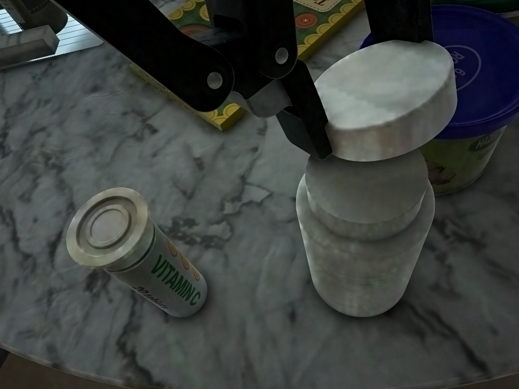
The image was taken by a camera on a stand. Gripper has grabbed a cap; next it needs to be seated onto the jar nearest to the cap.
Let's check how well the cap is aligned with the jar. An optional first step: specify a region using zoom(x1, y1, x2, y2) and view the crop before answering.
zoom(219, 0, 519, 300)
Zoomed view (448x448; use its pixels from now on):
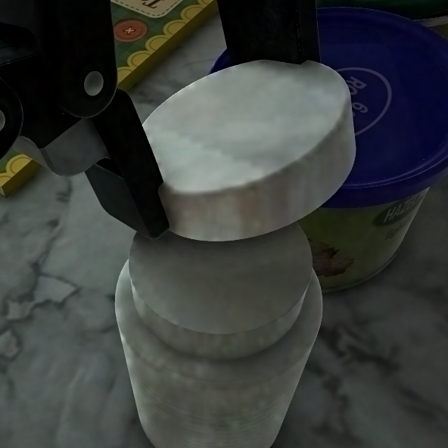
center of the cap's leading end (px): (243, 168)
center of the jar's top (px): (217, 255)
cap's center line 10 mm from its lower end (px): (234, 133)
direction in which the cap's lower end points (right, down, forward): [0.42, 0.64, 0.65]
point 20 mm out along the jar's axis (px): (220, 198)
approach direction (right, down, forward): [0.19, 0.53, 0.83]
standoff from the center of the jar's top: 8 mm
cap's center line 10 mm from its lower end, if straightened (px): (247, 136)
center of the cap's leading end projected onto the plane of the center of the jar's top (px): (241, 190)

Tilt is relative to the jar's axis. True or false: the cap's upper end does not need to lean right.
false

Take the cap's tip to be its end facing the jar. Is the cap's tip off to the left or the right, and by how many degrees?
The right, 15.9°

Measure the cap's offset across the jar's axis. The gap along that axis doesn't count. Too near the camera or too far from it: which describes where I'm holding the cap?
Too far from it.

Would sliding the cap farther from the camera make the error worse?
Yes

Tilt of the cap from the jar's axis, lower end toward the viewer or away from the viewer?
toward

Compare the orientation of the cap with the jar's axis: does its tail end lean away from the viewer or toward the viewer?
away
